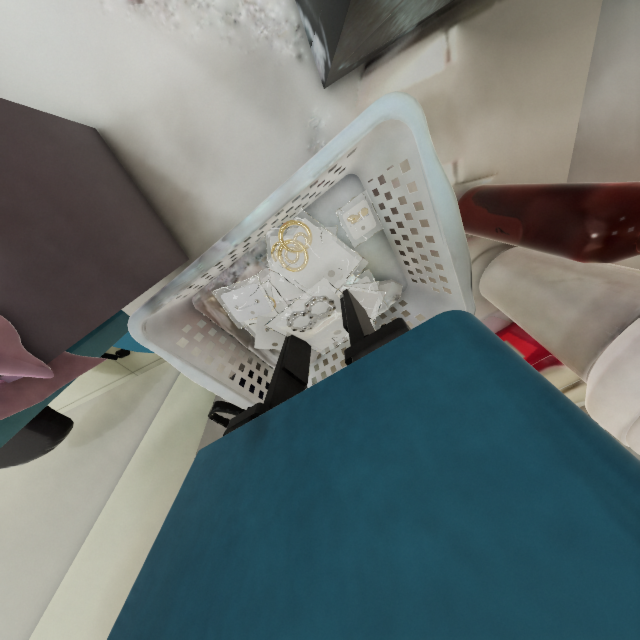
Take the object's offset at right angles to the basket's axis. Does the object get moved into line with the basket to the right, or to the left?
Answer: left

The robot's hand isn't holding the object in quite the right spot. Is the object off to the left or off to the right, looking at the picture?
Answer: It's off to the right.

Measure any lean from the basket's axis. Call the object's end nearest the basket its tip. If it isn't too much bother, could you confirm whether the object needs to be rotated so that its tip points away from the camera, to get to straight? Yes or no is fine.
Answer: Yes

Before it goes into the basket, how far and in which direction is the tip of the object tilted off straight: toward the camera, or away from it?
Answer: 16° toward the camera

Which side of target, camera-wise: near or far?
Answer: Near.

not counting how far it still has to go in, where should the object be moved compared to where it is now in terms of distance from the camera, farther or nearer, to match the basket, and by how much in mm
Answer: farther, 9.5 mm

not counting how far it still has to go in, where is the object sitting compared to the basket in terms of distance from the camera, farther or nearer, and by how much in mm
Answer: nearer, 9.5 mm
